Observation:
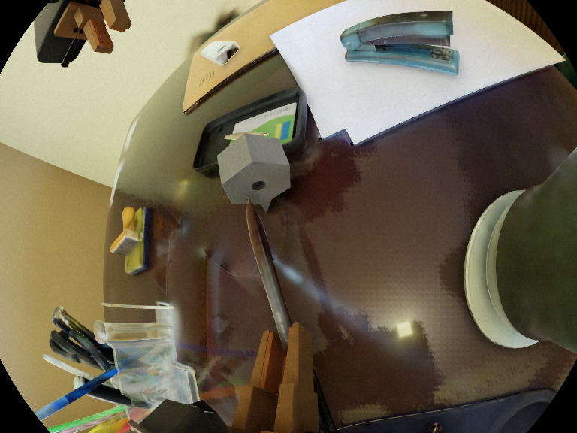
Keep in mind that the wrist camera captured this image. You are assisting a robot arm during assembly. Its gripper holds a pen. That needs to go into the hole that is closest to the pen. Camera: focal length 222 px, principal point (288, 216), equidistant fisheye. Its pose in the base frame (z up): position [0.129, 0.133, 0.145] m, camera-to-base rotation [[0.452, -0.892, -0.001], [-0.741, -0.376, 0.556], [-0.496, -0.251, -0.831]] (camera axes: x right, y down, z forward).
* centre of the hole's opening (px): (258, 185)
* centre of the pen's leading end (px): (247, 195)
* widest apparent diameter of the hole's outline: 15 px
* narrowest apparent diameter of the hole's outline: 9 px
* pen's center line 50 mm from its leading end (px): (265, 263)
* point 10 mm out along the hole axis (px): (262, 197)
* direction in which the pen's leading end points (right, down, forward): [-0.30, -0.86, 0.41]
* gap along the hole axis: 2.3 mm
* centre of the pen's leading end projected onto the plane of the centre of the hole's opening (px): (246, 192)

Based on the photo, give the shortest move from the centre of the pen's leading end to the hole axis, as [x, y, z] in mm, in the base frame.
[7.7, -6.2, -1.5]

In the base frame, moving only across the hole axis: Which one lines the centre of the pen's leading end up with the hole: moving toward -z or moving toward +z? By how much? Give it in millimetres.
-z, 1.5 mm

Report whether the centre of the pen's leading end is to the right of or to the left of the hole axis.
left

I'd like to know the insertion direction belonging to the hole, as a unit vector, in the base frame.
[0.62, 0.78, 0.00]

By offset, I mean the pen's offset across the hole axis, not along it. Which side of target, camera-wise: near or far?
Far.

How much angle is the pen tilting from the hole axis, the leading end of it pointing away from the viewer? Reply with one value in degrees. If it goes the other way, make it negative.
-1

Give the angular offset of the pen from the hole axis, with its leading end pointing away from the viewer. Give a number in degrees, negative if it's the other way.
-1
